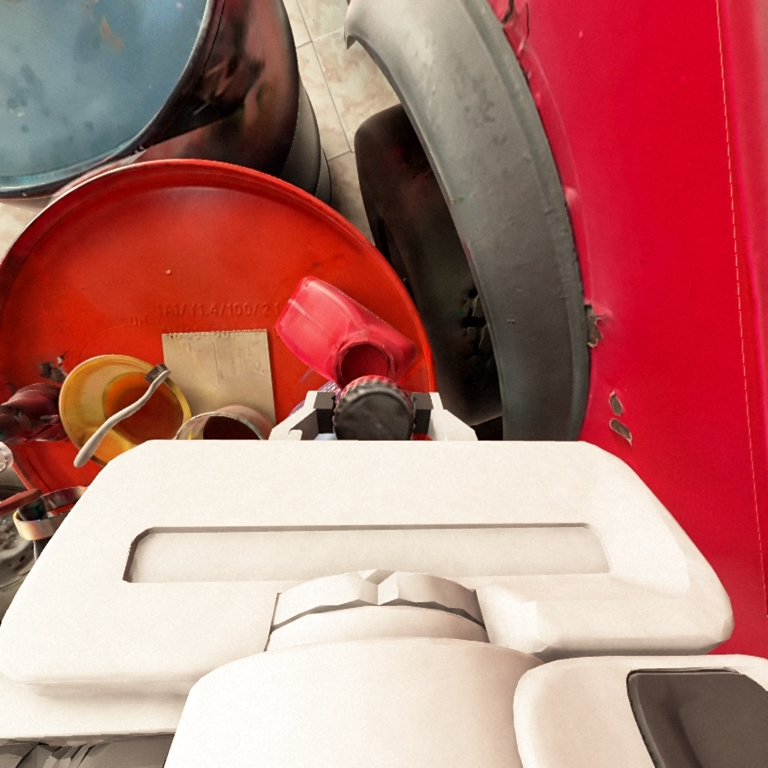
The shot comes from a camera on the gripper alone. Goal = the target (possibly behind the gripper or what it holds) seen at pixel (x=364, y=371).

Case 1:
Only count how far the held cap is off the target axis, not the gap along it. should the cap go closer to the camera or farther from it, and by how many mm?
closer to the camera, 21.5 mm
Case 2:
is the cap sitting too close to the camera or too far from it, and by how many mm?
too far from the camera, 21.5 mm
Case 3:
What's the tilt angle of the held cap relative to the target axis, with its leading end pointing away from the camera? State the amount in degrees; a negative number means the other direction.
8
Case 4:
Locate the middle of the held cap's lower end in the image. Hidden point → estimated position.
(373, 413)
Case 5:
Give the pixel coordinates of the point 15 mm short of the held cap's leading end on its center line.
(373, 419)
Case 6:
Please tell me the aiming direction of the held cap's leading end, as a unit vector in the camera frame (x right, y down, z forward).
[-0.04, -0.12, 0.99]
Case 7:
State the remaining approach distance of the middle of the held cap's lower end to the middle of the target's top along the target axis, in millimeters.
Unclear from nearly end-on: about 1 to 22 mm. A look from the side would help.
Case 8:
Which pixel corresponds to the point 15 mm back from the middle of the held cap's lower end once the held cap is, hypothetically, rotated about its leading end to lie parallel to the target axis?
(374, 422)
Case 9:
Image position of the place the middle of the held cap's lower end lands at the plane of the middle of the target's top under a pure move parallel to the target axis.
(373, 404)
